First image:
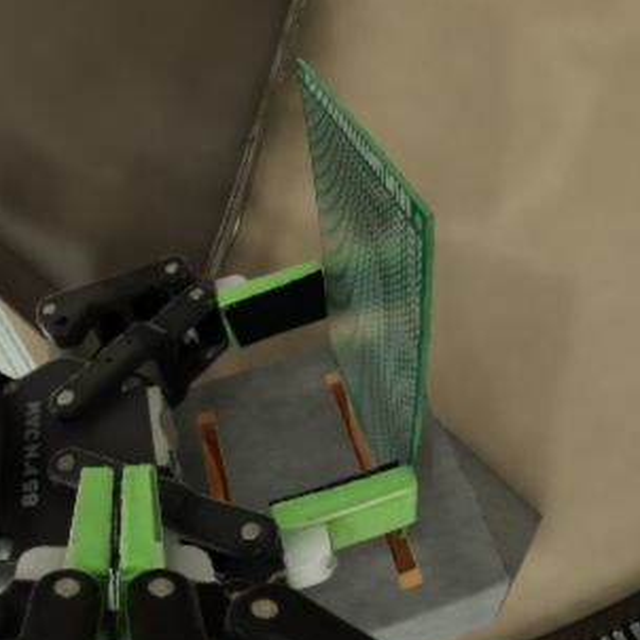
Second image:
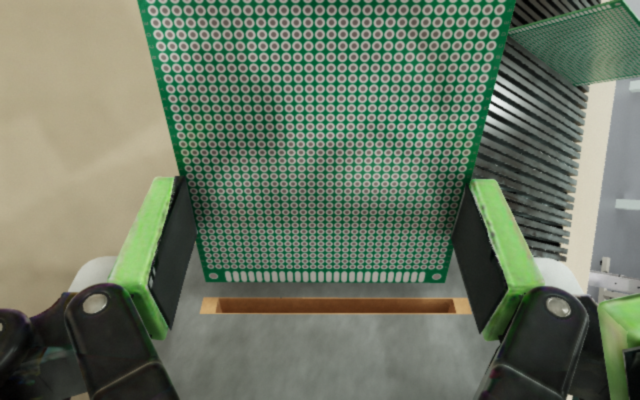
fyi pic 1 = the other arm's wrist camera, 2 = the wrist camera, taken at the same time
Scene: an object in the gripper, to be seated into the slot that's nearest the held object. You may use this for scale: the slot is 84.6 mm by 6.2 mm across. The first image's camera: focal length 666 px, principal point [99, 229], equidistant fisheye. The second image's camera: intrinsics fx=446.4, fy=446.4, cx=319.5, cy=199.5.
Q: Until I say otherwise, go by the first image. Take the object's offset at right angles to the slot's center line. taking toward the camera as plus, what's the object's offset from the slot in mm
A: -3.9 mm
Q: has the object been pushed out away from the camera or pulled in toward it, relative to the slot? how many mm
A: pushed out away from the camera, 3.9 mm
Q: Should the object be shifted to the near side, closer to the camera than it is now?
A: Yes
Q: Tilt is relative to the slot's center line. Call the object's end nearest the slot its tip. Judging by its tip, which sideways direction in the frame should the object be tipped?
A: Right
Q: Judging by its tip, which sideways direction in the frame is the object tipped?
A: Left
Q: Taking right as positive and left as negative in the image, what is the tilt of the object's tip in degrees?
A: -4°
